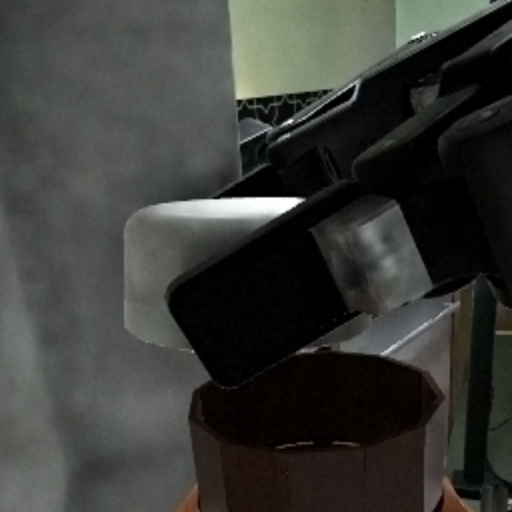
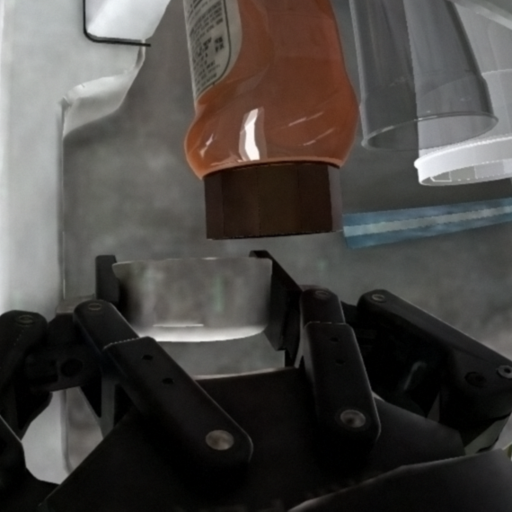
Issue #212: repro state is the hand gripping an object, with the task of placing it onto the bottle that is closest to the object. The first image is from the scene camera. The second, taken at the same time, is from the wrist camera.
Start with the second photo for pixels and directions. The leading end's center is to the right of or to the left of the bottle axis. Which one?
left

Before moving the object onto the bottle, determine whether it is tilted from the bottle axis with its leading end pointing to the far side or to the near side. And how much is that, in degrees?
far side, 6 deg

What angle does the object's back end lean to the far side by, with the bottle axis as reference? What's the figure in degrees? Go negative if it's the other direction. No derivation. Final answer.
-6
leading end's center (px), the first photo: (247, 318)
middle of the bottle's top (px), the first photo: (311, 392)
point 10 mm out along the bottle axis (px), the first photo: (308, 343)
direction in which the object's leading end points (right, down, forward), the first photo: [0.02, 0.93, 0.37]
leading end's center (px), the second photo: (191, 263)
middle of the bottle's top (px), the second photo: (274, 236)
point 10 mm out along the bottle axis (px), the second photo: (275, 265)
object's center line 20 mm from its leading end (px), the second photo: (192, 322)
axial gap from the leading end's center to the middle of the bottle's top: 8 mm
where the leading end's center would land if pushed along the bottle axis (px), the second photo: (191, 240)
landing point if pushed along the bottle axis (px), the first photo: (250, 351)

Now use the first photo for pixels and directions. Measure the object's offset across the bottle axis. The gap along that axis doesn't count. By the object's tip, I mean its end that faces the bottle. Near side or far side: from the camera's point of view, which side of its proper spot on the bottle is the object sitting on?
Far side

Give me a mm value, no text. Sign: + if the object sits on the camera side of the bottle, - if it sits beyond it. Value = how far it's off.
-26
